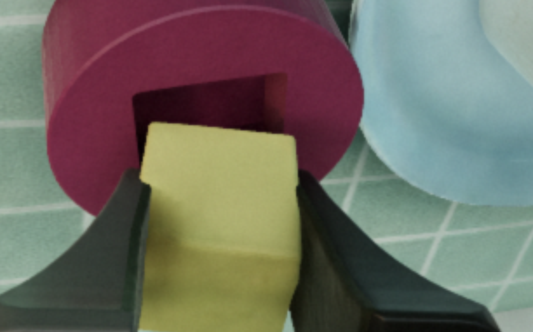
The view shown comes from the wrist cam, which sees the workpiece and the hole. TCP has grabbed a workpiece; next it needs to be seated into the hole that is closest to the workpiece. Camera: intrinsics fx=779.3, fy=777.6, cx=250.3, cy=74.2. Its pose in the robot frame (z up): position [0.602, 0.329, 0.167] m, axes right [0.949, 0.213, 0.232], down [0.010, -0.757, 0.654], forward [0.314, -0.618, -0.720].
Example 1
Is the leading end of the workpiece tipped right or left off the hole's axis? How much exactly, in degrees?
right, 14°
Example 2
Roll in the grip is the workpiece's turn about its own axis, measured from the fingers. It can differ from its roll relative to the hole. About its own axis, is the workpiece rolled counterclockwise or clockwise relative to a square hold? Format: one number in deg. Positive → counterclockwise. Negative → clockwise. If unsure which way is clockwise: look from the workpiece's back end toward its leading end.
1
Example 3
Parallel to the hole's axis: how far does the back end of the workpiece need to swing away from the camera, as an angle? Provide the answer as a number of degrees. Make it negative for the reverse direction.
4
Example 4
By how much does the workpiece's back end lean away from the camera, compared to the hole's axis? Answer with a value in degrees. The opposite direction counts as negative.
-4
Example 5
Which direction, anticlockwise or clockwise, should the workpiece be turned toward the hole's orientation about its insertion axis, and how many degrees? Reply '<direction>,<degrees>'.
anticlockwise,5
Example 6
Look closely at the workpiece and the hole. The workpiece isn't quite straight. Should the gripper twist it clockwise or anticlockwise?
anticlockwise
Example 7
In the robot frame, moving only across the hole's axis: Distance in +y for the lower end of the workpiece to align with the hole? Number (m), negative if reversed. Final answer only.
0.0070
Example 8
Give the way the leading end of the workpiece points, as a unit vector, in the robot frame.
[0.25, 0.03, -0.97]
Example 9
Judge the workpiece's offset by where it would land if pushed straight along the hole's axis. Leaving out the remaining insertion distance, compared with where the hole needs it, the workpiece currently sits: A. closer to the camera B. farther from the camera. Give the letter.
B
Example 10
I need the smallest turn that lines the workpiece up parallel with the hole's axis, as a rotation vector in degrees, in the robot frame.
[-1, 15, 0]
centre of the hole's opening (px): [212, 136]
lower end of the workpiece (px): [217, 177]
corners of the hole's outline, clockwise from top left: [131, 93], [288, 70], [281, 172], [143, 195]
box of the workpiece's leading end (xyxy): [145, 121, 296, 227]
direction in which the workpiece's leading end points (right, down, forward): [0.02, -0.65, 0.76]
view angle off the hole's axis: 47°
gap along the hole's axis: 0.0075 m
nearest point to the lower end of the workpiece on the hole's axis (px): [218, 158]
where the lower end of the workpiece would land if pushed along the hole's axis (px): [211, 155]
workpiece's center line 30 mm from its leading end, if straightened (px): [244, 280]
